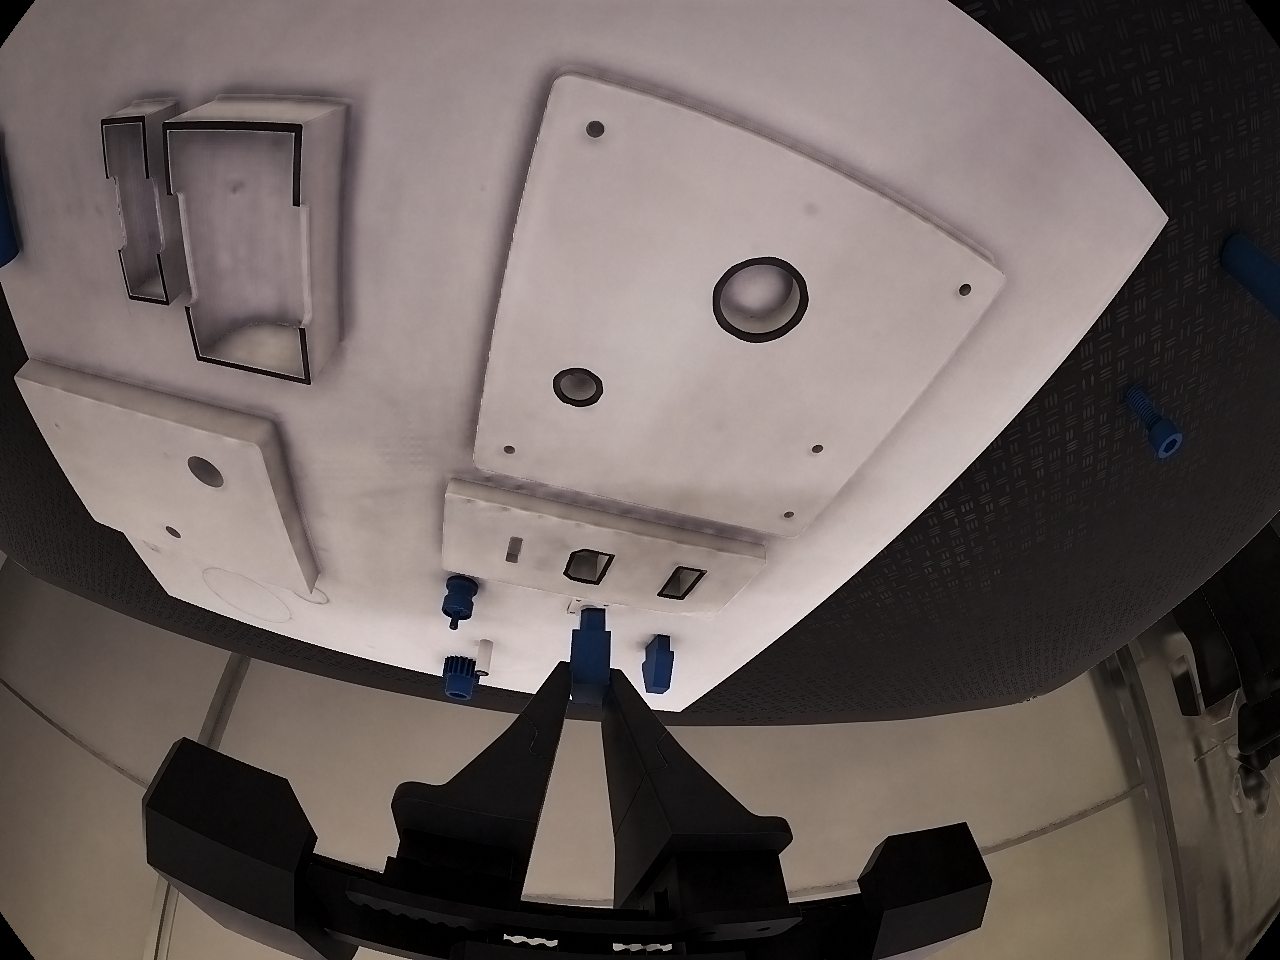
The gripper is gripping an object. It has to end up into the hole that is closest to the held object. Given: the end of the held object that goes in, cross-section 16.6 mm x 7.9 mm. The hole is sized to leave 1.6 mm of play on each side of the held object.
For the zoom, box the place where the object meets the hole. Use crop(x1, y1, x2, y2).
crop(500, 520, 720, 740)
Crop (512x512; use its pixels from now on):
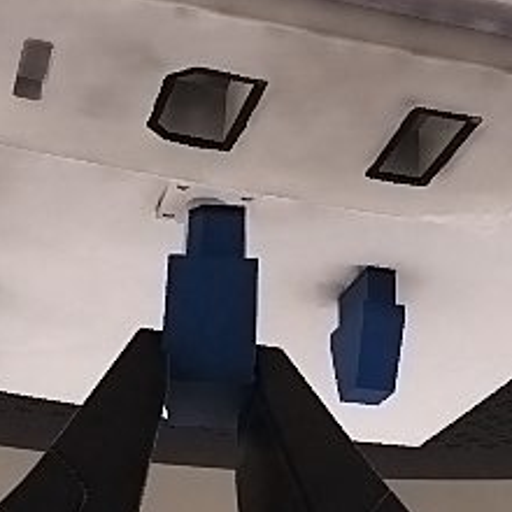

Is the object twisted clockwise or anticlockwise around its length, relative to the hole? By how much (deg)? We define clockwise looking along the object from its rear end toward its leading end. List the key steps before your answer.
Across its leading end, its midline runs from (190, 228) to (245, 231)
Matched to the hole, that would run from (191, 225) to (244, 234)
So it's rolled about 16° anticlockwise
Answer: Anticlockwise, 16°

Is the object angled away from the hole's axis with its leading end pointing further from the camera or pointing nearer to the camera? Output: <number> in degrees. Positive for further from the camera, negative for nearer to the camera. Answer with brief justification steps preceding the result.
If it were straight, the object would be seen about 64° from end-on
It's seen about 65° from end-on
Its rear end leans 65 - 64 = 1° further from the camera, so its leading end points nearer to the camera
Answer: -1

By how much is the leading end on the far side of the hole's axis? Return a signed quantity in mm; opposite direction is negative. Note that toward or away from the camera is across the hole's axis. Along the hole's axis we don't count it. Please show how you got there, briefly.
Leading end at (218, 230), hole at (202, 109)
Gap along the axis ≈ 23.7 mm
Pushed straight in, it lands at (227, 93)
Its miss has a component of 18.6 px nearer to the camera
Scale that way ≈ 3.42 px/mm
Offset = 18.6 / 3.42 = 5.4 mm
Answer: -5.4

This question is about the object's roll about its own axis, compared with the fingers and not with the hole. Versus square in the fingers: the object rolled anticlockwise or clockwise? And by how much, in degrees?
Anticlockwise, 10°
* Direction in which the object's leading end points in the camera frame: [0.01, -0.76, 0.65]
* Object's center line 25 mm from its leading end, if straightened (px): (208, 393)
